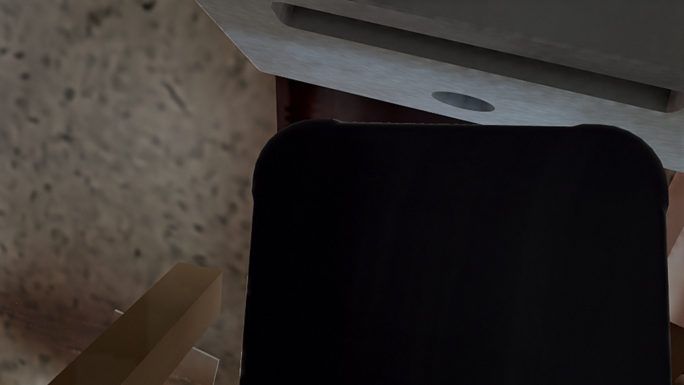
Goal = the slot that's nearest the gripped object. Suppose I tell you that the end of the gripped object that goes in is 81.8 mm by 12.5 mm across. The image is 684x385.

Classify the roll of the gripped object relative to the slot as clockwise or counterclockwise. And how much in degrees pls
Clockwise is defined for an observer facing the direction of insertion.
0°
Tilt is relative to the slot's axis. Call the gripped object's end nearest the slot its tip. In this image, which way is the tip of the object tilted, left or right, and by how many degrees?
Left, 12 degrees
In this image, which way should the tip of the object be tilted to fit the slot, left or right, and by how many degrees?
Right, 12 degrees
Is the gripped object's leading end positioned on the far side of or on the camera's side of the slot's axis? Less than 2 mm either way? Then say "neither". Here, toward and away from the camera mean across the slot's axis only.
neither
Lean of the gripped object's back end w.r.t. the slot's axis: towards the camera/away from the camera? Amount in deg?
Towards, 7°
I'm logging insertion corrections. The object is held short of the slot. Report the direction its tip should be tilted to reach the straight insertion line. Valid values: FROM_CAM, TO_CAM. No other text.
TO_CAM
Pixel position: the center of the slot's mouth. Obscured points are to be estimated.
(472, 57)
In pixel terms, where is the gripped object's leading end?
(455, 125)
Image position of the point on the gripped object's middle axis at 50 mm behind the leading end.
(448, 374)
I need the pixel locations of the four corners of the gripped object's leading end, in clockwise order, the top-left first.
(289, 113), (632, 120), (616, 137), (299, 129)
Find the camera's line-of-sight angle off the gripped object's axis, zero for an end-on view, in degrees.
73°
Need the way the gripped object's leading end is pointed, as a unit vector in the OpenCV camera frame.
[0.06, -0.98, 0.20]
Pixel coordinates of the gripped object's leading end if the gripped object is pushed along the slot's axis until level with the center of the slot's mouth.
(472, 58)
